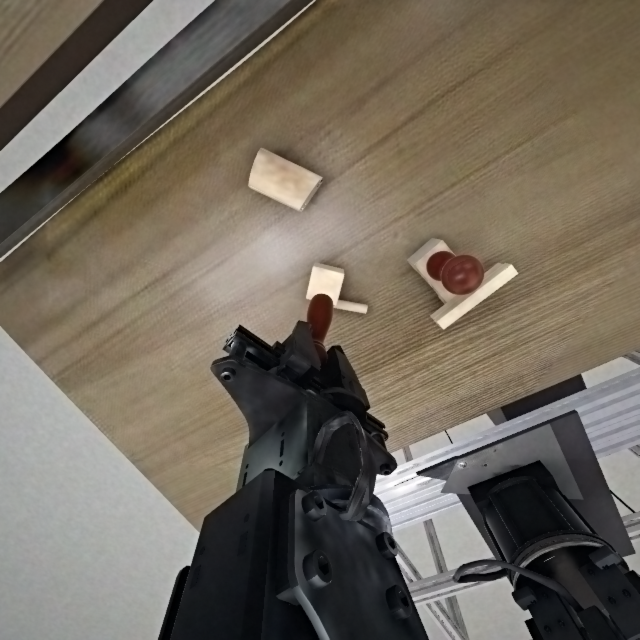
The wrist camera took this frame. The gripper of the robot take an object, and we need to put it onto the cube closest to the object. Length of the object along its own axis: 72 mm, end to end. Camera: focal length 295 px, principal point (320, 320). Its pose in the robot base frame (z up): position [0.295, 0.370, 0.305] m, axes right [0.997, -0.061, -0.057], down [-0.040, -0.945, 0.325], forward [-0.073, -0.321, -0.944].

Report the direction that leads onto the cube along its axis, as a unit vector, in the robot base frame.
[0.00, 0.00, -1.00]
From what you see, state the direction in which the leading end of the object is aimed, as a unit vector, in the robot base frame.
[0.06, 0.26, -0.96]
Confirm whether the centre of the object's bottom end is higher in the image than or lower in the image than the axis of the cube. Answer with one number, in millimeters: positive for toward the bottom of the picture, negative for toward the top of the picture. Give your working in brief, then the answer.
Leading end at (322, 302), cube at (324, 286)
Gap along the axis ≈ 37.1 mm
Pushed straight on, it lands at (324, 291)
Its miss has a component of 4.7 px toward the bottom of the picture
Scale that way ≈ 1.1 px/mm
Offset = 4.7 / 1.1 = 4.3 mm
So: 4.3
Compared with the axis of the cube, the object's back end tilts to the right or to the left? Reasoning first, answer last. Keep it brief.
Leading end at (322, 302)
50 mm back along its center line: (314, 343)
If it were straight, that would be at (317, 324)
The difference has a component of 3.3 px to the left
At about 1.6 px/mm, that's 3.3 / 1.6 = 2.1 mm
Its back end leans asin(2.1 / 50) = 2° that way, so its leading end points to the right
So: Left
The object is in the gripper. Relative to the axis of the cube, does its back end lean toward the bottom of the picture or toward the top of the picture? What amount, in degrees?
15° down
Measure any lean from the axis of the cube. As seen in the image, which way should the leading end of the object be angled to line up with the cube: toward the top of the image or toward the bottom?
bottom
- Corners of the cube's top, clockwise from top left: (312, 266), (344, 274), (336, 306), (305, 299)
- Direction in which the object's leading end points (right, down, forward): [0.10, -0.56, 0.82]
